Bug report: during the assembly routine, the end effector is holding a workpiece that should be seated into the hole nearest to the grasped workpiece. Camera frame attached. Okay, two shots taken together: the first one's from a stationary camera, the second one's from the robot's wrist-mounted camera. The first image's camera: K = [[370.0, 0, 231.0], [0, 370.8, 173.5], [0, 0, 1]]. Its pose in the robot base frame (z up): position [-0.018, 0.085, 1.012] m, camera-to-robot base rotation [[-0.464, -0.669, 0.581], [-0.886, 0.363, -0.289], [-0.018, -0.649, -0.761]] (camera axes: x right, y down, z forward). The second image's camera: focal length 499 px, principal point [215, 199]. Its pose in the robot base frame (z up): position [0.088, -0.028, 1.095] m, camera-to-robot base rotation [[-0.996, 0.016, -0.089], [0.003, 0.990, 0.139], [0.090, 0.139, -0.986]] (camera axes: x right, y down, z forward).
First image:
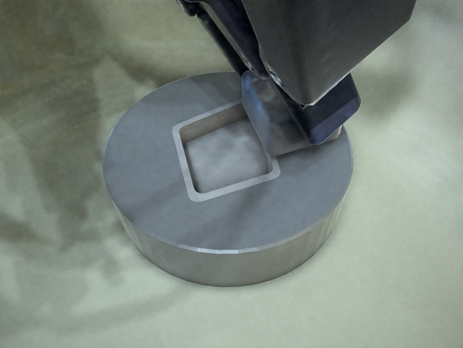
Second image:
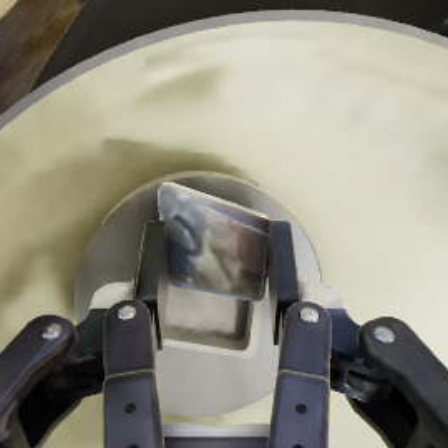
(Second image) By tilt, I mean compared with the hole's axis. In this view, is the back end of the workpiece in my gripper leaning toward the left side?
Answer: Yes
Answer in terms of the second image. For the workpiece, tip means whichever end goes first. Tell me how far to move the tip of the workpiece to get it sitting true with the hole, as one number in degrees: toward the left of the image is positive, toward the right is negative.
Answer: 3°
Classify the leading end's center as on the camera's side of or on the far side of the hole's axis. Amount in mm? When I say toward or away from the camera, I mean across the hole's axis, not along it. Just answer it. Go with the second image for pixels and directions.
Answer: 25.3 mm to the camera's side
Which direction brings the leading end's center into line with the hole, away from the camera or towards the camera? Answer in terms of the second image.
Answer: away
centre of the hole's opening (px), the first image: [227, 142]
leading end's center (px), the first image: [290, 114]
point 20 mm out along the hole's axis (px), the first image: [226, 101]
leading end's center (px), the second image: [211, 236]
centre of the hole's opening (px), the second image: [201, 301]
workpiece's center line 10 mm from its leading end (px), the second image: [212, 242]
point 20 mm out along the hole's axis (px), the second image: [205, 320]
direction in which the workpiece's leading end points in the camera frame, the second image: [-0.03, -0.13, 0.99]
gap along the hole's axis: 5.5 mm
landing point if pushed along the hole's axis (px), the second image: [210, 233]
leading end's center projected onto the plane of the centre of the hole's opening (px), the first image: [289, 125]
